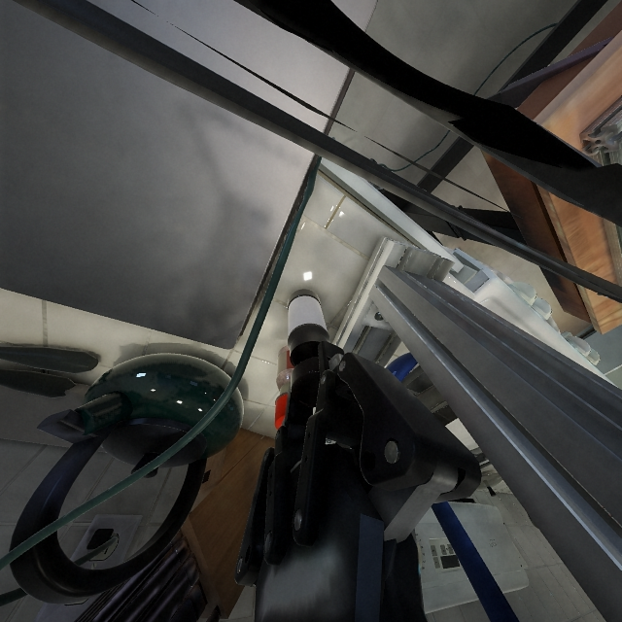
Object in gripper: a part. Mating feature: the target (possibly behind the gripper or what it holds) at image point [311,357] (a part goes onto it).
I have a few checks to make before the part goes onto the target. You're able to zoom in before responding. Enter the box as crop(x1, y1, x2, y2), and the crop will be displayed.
crop(270, 320, 370, 420)
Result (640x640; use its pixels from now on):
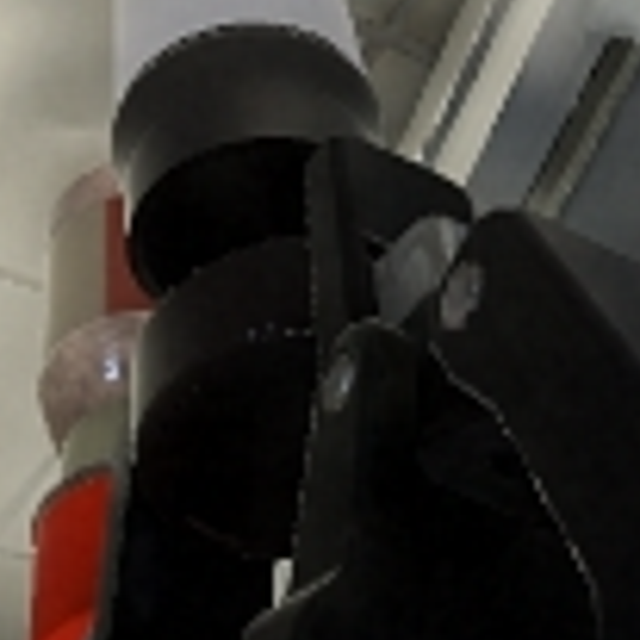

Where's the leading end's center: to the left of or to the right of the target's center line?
right

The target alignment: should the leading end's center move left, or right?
left

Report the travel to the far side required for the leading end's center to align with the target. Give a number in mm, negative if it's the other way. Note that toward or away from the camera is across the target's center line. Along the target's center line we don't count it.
1.8

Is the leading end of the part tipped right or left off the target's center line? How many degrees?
0 degrees
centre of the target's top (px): (261, 240)
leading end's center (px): (305, 360)
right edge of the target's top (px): (397, 218)
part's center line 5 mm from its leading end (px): (310, 391)
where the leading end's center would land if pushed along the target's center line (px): (283, 228)
